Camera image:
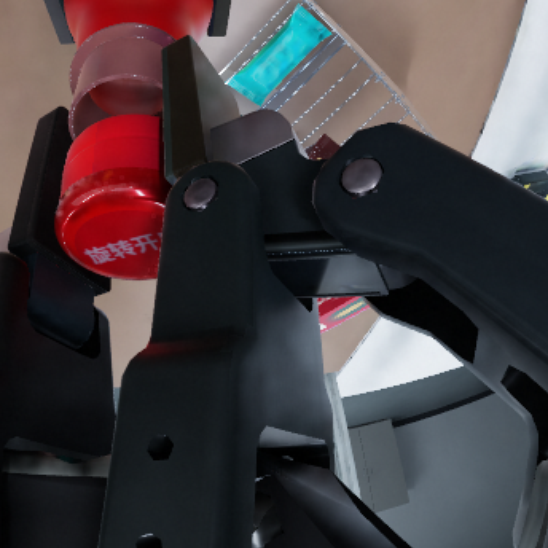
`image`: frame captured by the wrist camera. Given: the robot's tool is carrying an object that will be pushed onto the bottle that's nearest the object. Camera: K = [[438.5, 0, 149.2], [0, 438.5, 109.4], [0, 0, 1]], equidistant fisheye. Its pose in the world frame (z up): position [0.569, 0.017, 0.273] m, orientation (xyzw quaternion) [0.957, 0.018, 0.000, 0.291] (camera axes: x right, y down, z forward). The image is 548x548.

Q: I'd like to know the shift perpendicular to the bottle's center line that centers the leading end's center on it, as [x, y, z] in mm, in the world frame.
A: [-2.0, 7.7, 0.0]
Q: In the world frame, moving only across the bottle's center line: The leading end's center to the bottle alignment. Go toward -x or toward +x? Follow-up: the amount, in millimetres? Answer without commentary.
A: 2.0 mm -x
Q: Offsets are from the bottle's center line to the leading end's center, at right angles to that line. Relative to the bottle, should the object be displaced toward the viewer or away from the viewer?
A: Toward the viewer
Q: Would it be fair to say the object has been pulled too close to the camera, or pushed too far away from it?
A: pushed
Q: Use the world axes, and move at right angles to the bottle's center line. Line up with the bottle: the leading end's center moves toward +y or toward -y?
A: +y
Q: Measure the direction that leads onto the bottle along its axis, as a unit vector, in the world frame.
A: [0.00, 0.00, -1.00]
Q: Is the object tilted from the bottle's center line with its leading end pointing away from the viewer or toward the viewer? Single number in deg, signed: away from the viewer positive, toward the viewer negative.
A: -4
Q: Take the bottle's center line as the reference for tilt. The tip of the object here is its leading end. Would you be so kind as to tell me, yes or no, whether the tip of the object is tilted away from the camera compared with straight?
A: No
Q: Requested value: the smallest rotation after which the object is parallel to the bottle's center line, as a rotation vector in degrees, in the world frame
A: [-4, 0, 0]
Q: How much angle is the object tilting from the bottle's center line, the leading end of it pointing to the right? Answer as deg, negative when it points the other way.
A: 0
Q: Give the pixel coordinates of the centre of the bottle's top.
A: (127, 127)
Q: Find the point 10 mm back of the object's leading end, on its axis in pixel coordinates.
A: (134, 205)
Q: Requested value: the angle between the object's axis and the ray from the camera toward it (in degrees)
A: 45
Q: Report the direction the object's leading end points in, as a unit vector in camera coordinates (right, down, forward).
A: [0.01, -0.61, 0.79]
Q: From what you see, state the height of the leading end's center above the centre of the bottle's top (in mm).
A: 2.9
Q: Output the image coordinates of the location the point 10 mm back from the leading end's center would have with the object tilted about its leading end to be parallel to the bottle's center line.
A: (134, 203)
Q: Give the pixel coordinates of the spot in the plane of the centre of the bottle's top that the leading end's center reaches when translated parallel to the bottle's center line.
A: (137, 158)
